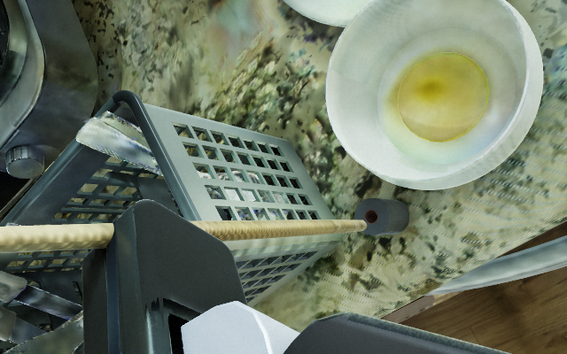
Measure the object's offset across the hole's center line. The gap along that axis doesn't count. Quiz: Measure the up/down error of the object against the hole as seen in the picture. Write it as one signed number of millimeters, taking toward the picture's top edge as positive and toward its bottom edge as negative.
-4.6 mm

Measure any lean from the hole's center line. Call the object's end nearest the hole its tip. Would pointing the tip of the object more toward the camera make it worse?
No

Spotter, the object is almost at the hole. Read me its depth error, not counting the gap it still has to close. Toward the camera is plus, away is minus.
+7.5 mm

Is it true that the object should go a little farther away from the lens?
Yes

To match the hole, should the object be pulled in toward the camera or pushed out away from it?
Pushed out
